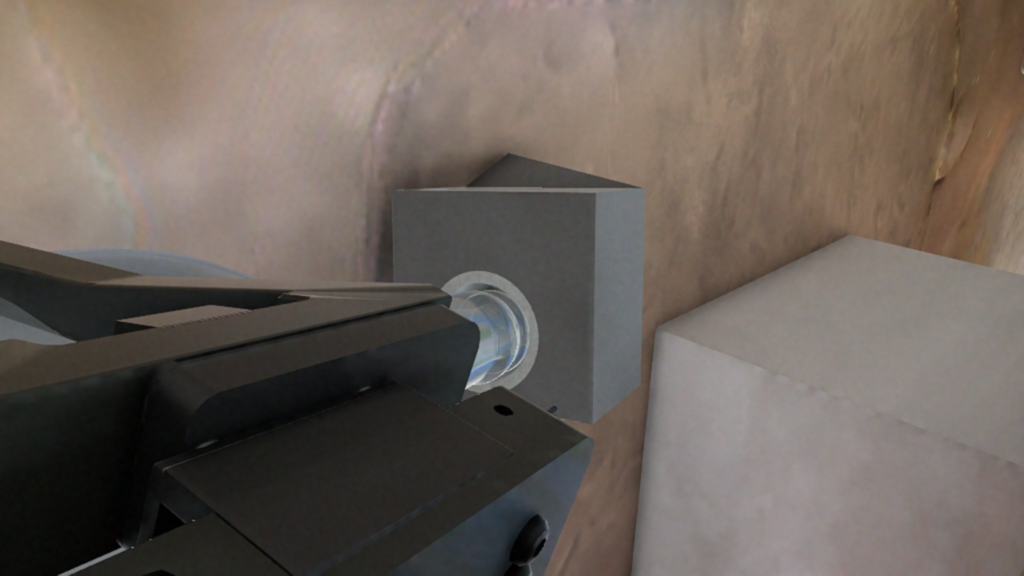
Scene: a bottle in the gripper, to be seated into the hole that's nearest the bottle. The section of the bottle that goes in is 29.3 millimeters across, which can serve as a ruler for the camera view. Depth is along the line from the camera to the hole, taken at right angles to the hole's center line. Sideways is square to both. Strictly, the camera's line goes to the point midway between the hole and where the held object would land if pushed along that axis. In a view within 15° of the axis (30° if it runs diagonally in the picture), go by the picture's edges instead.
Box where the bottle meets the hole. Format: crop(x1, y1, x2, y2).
crop(380, 140, 680, 440)
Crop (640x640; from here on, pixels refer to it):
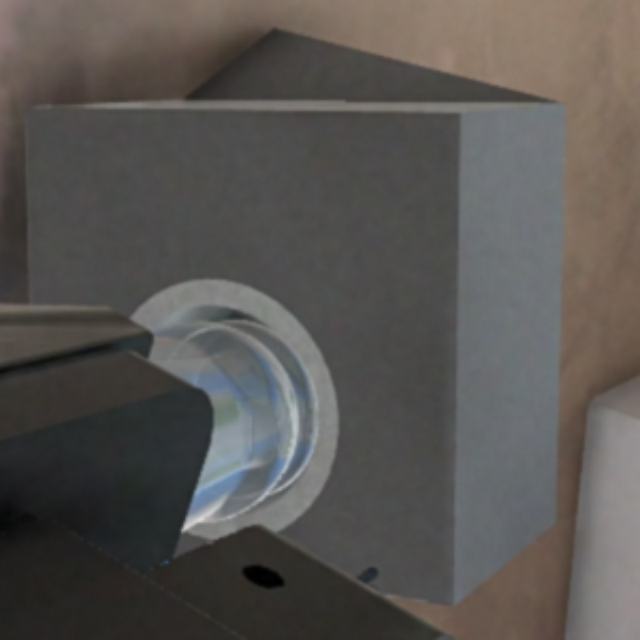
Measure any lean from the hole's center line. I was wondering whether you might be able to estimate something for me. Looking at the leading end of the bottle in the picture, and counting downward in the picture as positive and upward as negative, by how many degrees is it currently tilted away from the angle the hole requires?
+3°
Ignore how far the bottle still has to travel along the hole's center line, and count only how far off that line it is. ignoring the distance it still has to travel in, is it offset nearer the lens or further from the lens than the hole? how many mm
nearer the lens, 14 mm
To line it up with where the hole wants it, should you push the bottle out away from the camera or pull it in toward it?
Push out
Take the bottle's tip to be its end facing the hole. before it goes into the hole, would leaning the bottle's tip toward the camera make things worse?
yes
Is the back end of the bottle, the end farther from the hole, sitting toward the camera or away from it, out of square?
Away from it
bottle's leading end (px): [248, 406]
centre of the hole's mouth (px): [216, 411]
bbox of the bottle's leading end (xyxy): [177, 321, 323, 491]
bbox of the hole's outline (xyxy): [125, 306, 313, 516]
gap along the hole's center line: 14 mm
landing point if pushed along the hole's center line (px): [288, 390]
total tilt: 5 degrees
